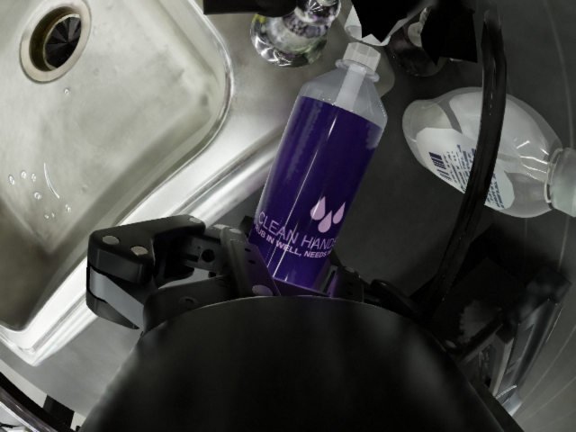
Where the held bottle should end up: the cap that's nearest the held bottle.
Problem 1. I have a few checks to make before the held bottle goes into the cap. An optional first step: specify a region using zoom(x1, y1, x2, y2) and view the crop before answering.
zoom(280, 0, 470, 190)
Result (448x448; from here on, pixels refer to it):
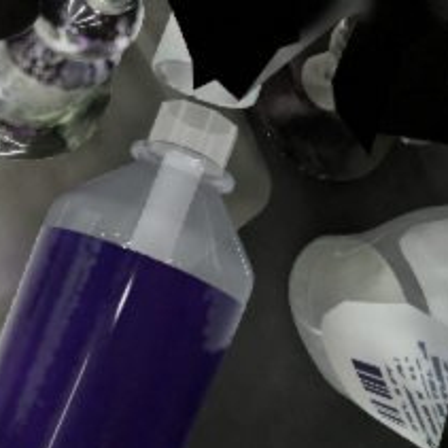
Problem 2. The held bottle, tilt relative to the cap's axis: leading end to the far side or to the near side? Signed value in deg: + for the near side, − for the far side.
-2
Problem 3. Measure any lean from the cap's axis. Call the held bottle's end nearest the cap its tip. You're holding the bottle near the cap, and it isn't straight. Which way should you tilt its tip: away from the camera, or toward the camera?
toward
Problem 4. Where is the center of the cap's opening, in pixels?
(203, 83)
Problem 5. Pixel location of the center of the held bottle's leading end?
(200, 119)
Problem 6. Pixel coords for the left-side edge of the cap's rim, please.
(161, 68)
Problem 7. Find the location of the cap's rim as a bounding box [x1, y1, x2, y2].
[161, 62, 244, 104]
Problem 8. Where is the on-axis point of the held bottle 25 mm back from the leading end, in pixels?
(163, 215)
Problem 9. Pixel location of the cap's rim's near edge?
(208, 68)
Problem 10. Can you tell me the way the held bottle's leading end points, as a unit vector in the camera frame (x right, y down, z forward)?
[0.35, -0.88, -0.32]
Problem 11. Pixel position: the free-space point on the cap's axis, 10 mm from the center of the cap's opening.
(189, 119)
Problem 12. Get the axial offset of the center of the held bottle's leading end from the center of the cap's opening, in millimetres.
9.5
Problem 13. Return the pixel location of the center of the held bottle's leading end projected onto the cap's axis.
(189, 117)
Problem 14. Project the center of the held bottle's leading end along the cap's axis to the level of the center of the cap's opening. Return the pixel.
(213, 84)
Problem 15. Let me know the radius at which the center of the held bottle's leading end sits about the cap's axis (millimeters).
3.0
